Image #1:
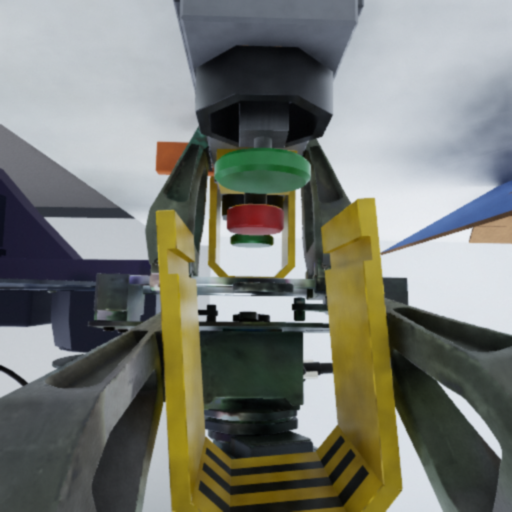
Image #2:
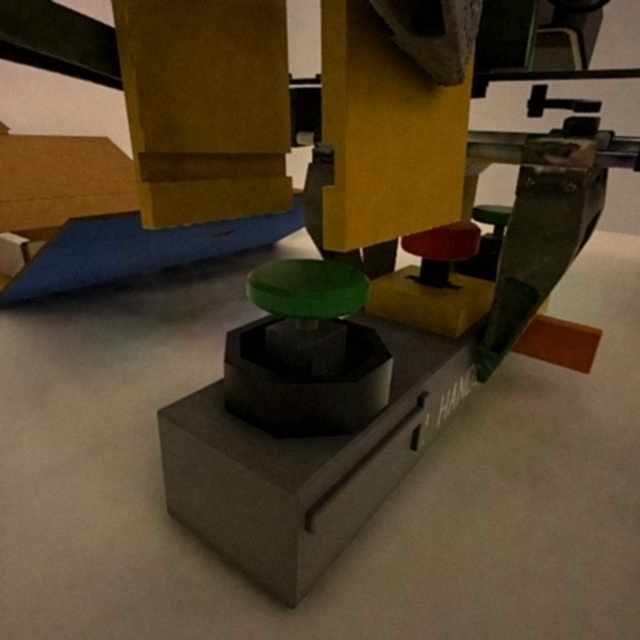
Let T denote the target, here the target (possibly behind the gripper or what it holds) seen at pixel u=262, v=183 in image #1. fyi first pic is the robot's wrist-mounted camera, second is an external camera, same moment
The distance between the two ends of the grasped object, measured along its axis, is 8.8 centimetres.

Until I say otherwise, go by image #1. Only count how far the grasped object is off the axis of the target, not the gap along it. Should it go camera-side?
No.

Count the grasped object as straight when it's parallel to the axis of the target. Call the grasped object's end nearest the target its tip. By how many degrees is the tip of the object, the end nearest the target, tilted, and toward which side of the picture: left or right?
4.8° to the left

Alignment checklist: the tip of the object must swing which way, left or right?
right
